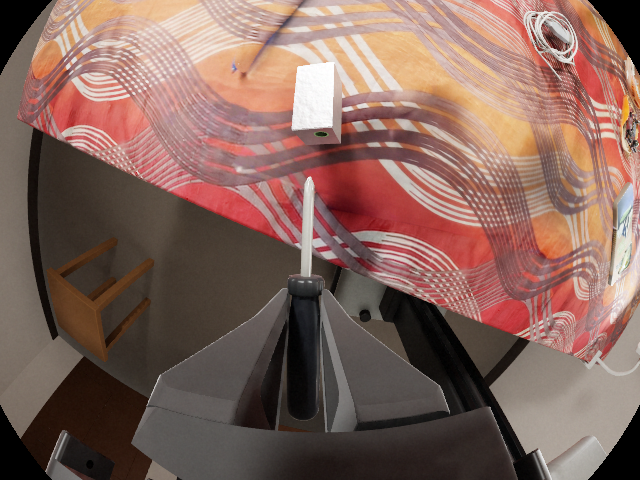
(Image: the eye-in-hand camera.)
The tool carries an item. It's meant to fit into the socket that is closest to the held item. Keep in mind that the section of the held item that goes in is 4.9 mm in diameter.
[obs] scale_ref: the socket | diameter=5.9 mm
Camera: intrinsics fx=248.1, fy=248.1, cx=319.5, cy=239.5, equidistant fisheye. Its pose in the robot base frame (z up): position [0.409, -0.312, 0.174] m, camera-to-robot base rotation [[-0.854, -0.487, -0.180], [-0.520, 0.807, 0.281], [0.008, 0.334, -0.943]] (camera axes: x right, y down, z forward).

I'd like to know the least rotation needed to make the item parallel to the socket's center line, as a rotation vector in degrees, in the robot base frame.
[0, 0, 0]
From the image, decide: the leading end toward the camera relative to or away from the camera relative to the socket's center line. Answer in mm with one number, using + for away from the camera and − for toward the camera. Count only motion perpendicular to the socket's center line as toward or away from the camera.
-4
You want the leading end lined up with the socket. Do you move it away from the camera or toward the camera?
away
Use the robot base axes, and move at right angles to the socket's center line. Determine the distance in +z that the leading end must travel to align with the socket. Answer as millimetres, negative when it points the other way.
-4
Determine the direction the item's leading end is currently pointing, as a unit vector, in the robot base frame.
[0.46, -0.84, -0.30]
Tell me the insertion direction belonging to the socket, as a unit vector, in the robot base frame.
[0.46, -0.84, -0.30]
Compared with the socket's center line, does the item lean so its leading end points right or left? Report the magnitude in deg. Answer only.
0 deg
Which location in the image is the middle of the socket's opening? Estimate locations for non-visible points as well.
(321, 134)
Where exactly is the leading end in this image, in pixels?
(309, 176)
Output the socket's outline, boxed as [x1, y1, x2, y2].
[315, 132, 327, 136]
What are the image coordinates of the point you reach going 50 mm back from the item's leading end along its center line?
(305, 287)
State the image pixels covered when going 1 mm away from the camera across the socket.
0.8
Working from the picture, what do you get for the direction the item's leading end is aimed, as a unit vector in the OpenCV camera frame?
[0.04, -1.00, -0.04]
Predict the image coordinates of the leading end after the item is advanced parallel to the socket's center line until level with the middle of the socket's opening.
(312, 130)
